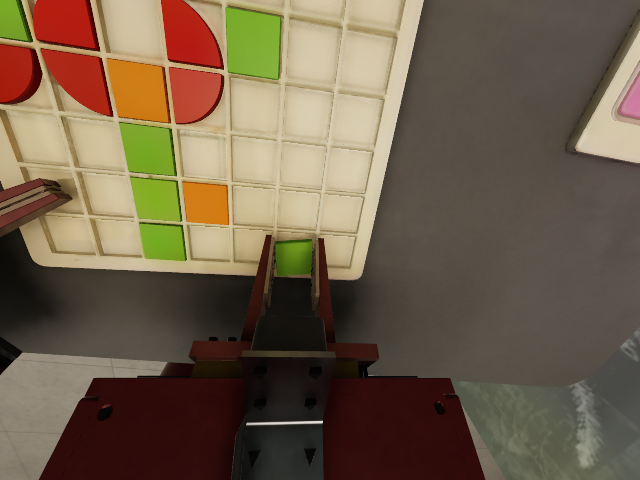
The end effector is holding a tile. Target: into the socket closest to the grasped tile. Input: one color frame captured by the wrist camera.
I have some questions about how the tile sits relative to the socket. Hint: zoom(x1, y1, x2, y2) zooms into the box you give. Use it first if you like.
zoom(250, 200, 350, 300)
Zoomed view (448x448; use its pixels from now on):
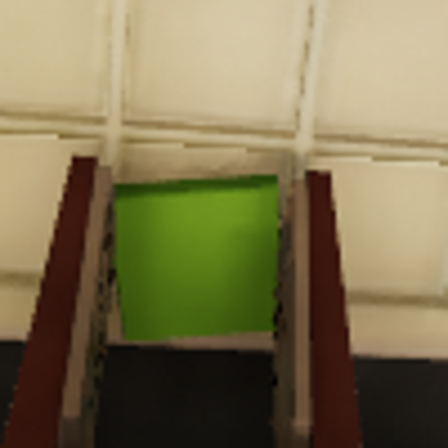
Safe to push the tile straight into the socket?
No. Twist the tile 9° clockwise, as seen from its rear end. Move the tile 5 mm to the near side. Then guide it straight in.
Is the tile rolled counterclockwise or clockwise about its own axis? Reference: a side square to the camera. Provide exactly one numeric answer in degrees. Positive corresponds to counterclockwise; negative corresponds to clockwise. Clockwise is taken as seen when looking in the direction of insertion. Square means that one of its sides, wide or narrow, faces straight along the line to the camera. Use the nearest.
7
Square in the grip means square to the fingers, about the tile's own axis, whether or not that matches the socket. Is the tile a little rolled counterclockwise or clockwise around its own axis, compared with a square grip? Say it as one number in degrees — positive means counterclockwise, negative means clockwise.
8
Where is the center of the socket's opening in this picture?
(201, 223)
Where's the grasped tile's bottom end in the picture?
(199, 253)
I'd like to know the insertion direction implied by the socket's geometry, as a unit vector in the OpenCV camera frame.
[-0.08, -0.41, 0.91]
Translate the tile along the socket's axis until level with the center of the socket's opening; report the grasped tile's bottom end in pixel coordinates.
(199, 251)
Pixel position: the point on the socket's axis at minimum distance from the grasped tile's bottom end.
(201, 225)
